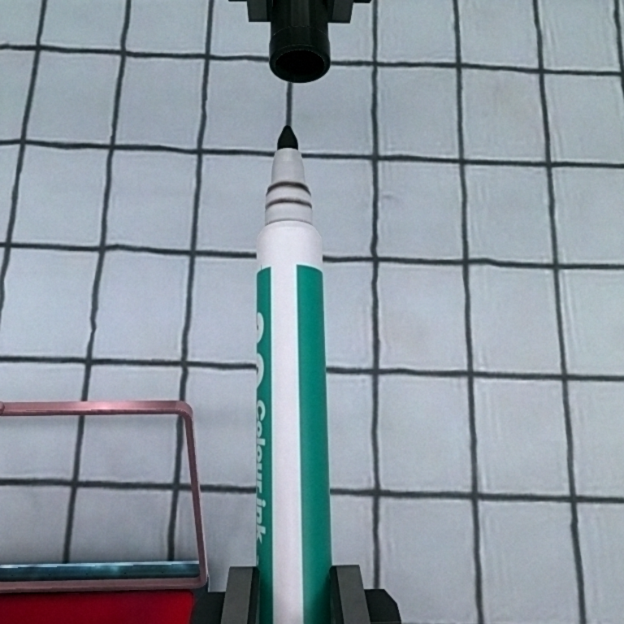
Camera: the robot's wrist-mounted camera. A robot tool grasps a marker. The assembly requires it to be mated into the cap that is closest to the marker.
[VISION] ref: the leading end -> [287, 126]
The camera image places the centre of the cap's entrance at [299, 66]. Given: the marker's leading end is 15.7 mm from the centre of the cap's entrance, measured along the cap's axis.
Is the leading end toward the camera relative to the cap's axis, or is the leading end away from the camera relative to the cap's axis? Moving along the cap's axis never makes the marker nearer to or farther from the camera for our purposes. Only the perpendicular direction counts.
Away
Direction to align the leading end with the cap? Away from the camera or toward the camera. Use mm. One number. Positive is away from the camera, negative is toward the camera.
-3.6
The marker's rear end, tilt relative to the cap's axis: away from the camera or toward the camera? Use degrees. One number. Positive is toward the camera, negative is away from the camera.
-1.0
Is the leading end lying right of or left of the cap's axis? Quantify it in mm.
Left, 3.5 mm
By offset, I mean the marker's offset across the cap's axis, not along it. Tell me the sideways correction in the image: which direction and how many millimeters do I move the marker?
Right, 3.5 mm
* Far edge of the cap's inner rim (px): [299, 80]
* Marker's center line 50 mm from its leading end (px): [290, 311]
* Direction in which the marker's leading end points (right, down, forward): [-0.02, -0.96, 0.28]
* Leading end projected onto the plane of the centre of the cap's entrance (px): [286, 74]
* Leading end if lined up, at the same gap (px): [300, 118]
